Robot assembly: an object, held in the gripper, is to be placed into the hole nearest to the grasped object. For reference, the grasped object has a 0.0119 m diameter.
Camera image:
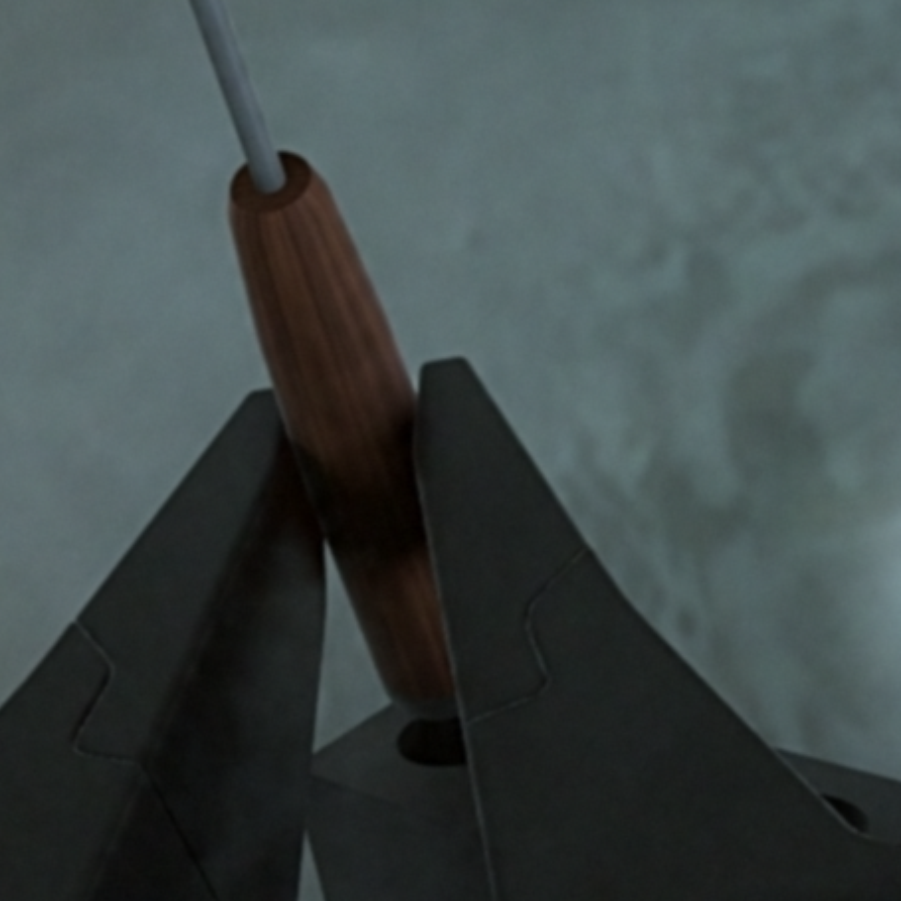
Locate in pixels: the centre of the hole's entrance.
x=460, y=732
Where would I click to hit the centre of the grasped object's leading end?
x=444, y=676
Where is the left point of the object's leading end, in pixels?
x=388, y=690
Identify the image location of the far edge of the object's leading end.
x=431, y=629
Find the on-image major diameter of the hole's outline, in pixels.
130
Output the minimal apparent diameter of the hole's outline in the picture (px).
62
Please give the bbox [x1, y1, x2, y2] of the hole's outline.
[396, 700, 524, 767]
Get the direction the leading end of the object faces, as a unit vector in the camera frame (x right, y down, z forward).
[0.28, 0.56, 0.78]
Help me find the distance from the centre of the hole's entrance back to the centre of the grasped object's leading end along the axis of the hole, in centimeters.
0.56
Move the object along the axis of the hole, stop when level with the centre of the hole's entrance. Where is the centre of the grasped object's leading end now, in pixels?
x=455, y=726
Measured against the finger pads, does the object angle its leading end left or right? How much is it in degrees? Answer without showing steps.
0 degrees
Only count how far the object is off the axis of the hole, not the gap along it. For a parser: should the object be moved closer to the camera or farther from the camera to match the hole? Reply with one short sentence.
It should be moved closer to the camera.
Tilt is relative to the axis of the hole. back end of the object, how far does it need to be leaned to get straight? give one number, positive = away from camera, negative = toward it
+31°
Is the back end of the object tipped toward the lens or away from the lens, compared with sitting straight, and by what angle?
Toward the lens, 31°
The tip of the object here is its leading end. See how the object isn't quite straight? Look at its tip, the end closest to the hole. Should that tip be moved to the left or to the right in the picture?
Left
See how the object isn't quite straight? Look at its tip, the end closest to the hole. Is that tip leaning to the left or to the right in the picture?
Right
